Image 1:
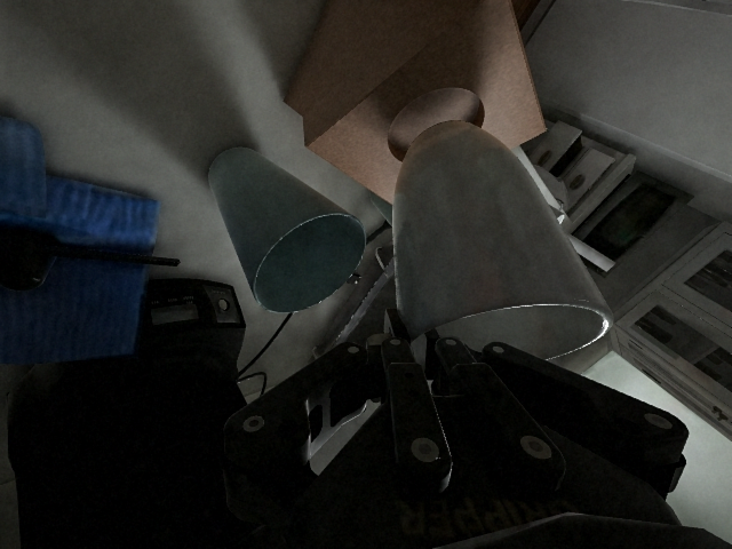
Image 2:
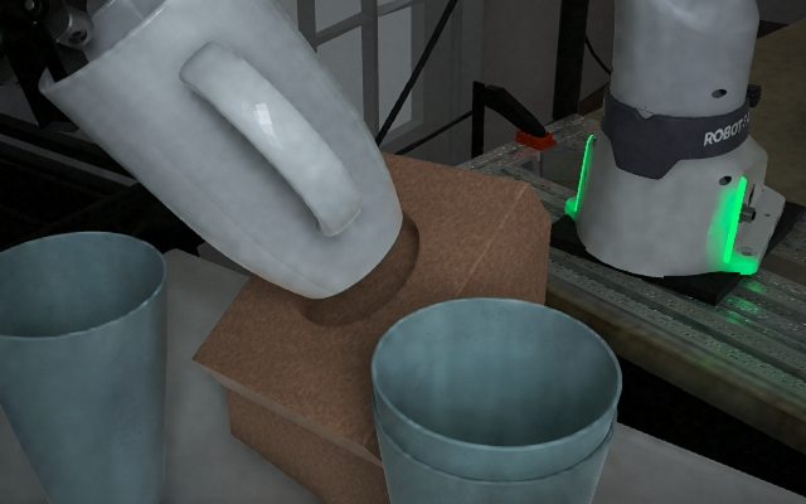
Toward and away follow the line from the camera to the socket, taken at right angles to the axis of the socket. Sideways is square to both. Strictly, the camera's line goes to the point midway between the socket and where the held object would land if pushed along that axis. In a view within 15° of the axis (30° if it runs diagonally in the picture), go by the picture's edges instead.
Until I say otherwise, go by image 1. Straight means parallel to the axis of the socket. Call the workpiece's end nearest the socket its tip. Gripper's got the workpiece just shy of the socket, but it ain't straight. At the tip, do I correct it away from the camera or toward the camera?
Toward
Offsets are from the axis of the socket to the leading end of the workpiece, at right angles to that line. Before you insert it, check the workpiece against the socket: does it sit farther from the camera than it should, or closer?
Farther
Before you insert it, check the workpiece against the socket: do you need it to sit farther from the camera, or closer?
Closer
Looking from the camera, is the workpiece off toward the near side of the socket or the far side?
Far side
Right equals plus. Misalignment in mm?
1.7 mm
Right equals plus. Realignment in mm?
-1.7 mm
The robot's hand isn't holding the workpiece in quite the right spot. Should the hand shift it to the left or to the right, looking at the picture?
It should shift it to the left.
